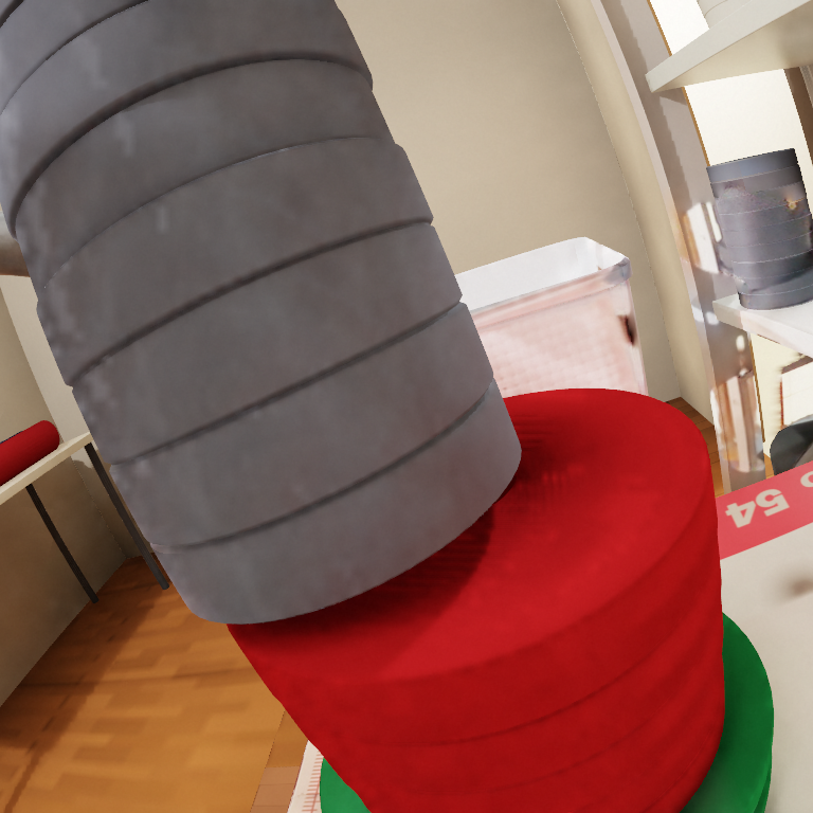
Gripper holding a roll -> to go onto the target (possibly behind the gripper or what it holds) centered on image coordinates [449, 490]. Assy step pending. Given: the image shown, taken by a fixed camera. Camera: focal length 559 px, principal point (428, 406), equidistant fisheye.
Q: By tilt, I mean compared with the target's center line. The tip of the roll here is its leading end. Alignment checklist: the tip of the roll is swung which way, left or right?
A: right
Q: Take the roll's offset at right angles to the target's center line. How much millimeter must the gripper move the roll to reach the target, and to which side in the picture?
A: 35 mm to the right
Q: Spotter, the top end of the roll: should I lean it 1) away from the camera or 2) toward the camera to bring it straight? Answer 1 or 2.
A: 2
